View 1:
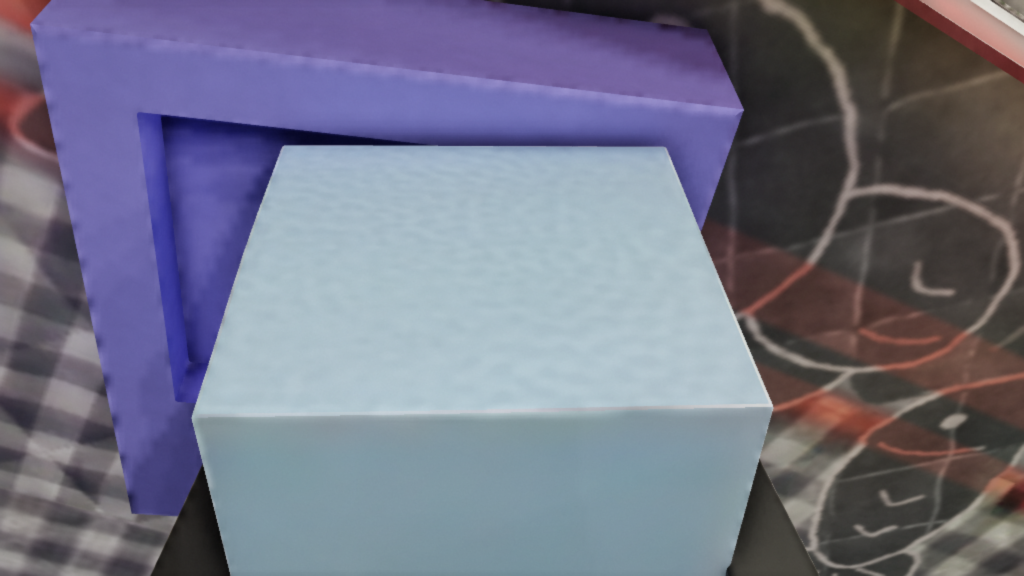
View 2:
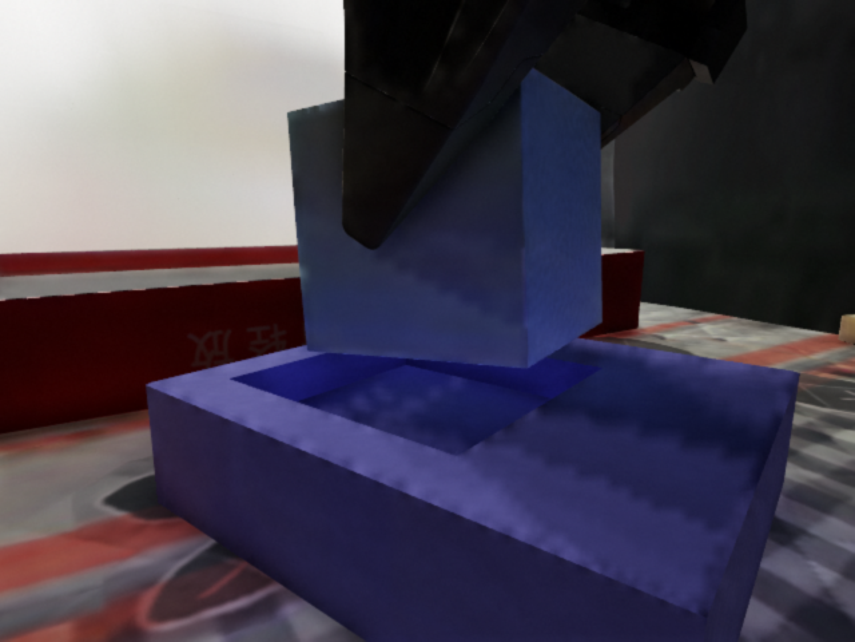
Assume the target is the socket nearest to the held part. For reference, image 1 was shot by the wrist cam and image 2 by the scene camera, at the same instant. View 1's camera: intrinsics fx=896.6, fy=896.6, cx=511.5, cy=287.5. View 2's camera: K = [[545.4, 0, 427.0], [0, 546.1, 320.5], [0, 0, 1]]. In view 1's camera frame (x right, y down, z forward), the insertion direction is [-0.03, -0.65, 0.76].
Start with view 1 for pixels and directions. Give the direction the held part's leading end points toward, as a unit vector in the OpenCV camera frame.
[-0.05, -0.58, 0.81]
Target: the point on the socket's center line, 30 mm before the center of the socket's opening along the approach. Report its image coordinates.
[321, 421]
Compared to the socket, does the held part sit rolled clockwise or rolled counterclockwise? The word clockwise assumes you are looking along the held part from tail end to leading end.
counterclockwise
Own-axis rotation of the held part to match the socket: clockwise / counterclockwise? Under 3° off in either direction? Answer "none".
clockwise
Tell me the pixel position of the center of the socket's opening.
[343, 292]
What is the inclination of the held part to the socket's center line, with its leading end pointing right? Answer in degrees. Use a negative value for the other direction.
-0.5
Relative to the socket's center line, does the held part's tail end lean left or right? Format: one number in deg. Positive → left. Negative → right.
-0.5
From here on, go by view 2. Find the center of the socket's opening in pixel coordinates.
[422, 373]
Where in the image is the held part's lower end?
[463, 336]
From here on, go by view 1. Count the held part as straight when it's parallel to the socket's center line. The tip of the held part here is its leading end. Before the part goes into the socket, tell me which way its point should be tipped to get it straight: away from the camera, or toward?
Toward
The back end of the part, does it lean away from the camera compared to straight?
No
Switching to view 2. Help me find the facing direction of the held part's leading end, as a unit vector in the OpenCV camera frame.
[0.05, 0.99, 0.14]
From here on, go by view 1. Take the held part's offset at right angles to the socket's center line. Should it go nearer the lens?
No
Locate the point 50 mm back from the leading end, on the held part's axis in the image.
[483, 534]
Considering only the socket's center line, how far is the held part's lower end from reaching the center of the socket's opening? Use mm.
4.1 mm
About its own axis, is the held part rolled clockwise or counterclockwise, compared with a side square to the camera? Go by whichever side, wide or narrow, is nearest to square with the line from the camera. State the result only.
clockwise
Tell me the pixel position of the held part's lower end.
[475, 302]
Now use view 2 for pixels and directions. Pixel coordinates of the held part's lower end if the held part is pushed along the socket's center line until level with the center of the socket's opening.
[463, 351]
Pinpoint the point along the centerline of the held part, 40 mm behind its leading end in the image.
[456, 187]
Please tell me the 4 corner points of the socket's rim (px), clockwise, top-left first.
[227, 378], [405, 331], [603, 367], [457, 456]
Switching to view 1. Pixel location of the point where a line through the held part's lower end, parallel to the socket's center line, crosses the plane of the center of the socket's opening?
[475, 286]
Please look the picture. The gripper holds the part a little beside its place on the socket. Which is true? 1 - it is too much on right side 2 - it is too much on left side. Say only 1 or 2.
1
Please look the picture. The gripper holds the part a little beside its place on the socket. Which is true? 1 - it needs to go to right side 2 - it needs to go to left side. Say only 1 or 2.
2
